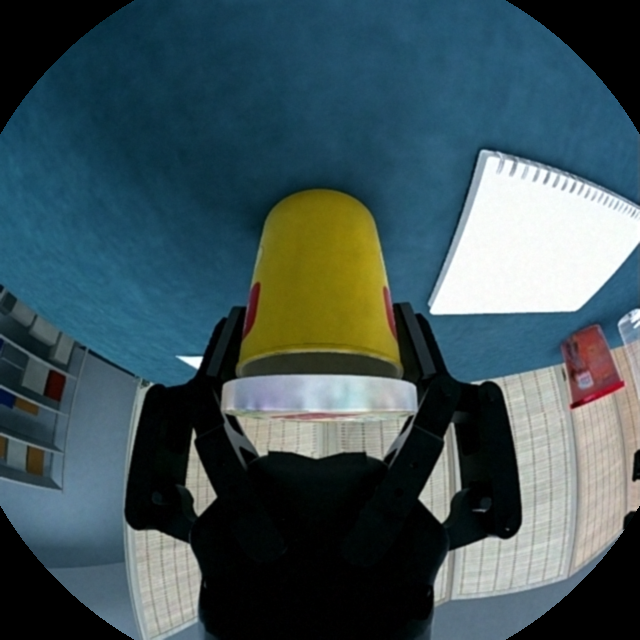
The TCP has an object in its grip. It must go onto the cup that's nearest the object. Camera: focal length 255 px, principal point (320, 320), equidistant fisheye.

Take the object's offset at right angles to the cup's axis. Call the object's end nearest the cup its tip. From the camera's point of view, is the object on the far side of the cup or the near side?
The near side
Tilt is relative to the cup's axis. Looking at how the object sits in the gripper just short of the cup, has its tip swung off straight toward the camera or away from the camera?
Its tip has swung 5° toward the camera.
